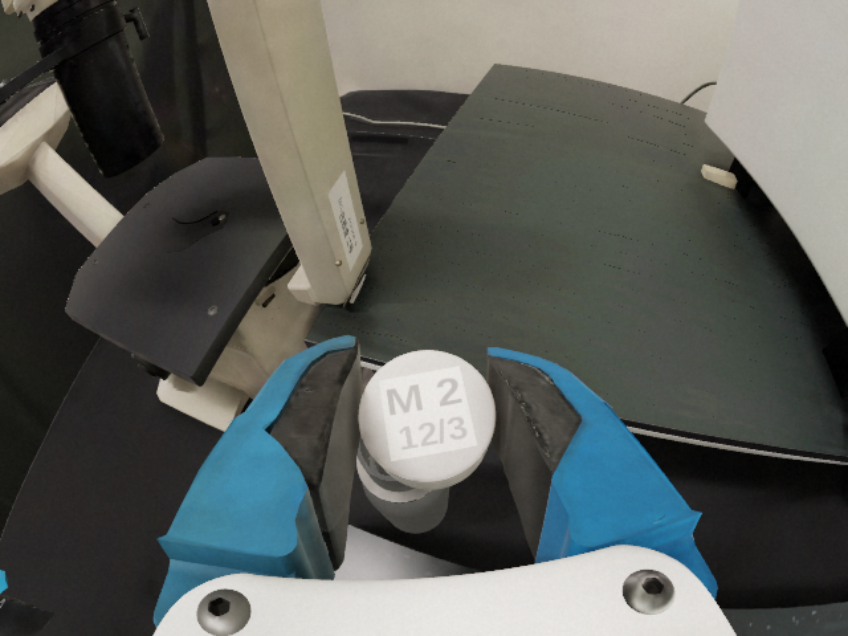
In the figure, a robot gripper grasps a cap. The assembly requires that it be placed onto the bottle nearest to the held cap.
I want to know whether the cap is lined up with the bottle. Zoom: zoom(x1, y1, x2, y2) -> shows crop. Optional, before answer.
zoom(270, 300, 550, 580)
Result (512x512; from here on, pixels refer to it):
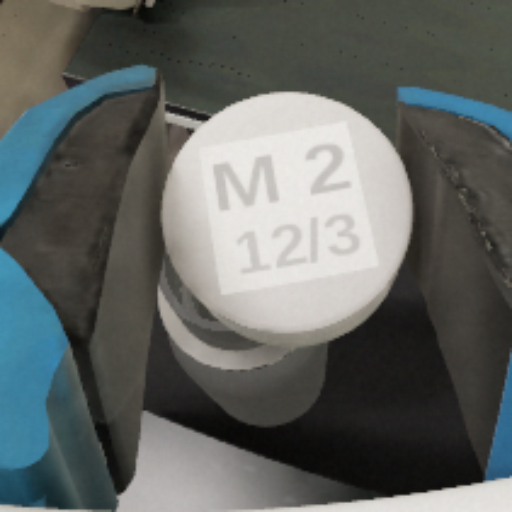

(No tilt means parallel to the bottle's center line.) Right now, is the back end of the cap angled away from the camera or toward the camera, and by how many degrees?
Toward the camera, 8.8 degrees

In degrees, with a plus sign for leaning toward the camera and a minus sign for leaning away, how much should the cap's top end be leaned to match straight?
-8.8°

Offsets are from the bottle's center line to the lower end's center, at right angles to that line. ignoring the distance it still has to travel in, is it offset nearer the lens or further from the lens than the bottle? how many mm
nearer the lens, 11.2 mm

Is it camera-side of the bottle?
Yes.
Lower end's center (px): [292, 239]
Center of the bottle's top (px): [227, 261]
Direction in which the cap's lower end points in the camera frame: [0.05, 0.46, 0.88]
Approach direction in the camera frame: [0.04, 0.60, 0.80]
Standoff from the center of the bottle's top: 36.3 mm
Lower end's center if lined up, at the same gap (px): [207, 203]
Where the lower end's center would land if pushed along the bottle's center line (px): [296, 291]
